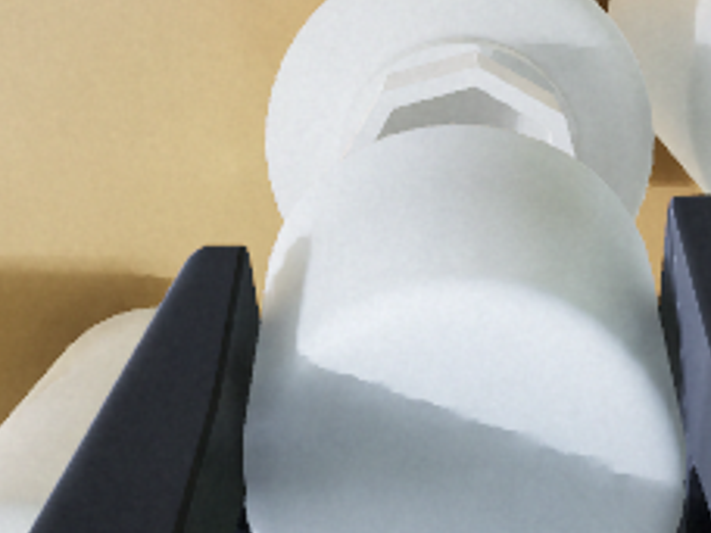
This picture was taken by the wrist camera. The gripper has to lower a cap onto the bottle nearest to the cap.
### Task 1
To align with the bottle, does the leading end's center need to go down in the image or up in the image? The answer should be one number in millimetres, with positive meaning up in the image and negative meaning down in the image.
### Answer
3.0

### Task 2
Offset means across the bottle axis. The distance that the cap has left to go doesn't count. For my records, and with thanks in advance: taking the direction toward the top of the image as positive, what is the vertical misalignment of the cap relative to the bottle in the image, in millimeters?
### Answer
-3.0 mm

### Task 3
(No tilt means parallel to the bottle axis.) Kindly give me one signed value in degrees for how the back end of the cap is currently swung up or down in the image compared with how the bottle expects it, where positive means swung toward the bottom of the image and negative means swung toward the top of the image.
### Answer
+15°

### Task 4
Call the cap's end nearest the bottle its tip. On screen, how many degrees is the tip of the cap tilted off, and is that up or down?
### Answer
15°, up

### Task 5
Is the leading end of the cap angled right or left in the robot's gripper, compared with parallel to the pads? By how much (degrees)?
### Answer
0 deg
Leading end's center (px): (458, 300)
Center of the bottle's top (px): (461, 194)
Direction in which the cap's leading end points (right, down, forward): [0.04, -0.43, 0.90]

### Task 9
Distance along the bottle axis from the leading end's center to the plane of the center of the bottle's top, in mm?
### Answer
Unclear from nearly end-on: probably 20 to 35 mm. A side view would settle it.
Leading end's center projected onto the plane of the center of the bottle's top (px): (457, 231)
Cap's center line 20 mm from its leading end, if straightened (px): (459, 378)
